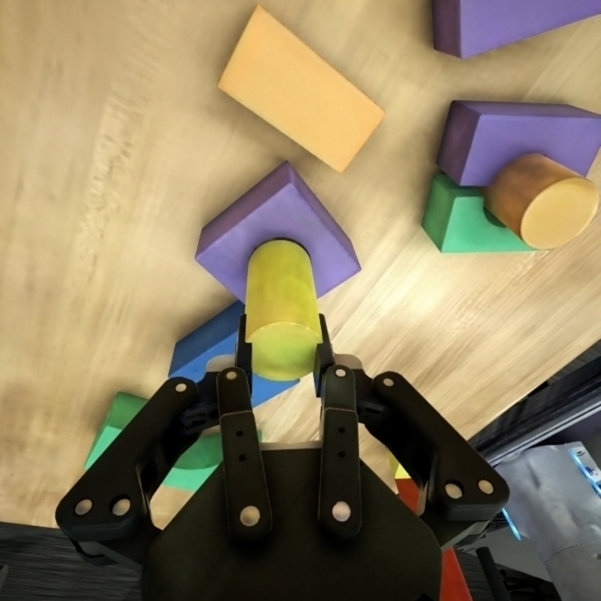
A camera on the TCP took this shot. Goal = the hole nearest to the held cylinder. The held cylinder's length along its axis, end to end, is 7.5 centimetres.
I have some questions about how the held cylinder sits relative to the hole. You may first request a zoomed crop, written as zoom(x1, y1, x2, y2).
zoom(190, 150, 400, 360)
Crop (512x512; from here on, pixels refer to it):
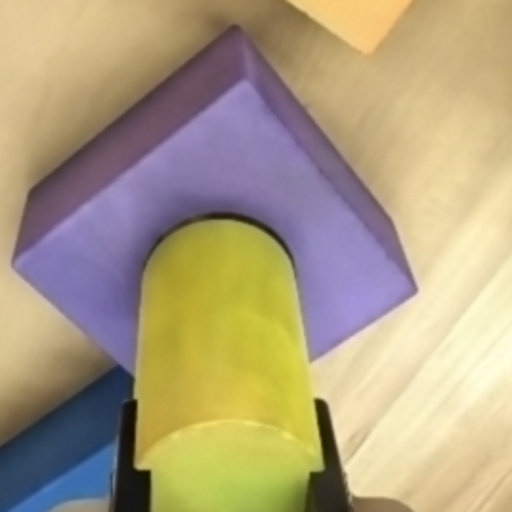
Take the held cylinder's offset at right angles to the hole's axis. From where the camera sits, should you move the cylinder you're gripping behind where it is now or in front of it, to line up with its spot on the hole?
Behind
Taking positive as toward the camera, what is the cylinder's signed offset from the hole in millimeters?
+1.8 mm
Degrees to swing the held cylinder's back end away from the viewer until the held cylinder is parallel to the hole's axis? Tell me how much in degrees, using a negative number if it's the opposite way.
0
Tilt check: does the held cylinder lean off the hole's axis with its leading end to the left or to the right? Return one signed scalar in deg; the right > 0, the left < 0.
1
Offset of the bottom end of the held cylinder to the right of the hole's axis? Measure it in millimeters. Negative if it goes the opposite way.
-0.3
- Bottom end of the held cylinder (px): (218, 285)
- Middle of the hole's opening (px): (219, 280)
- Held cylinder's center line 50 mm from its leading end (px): (224, 414)
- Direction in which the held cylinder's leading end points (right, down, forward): [-0.07, -0.61, 0.79]
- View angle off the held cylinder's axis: 33°
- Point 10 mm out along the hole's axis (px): (221, 301)
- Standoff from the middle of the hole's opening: 5.0 mm
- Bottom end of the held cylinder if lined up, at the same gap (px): (220, 290)
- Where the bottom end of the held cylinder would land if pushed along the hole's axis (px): (218, 274)
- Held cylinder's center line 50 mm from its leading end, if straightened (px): (227, 413)
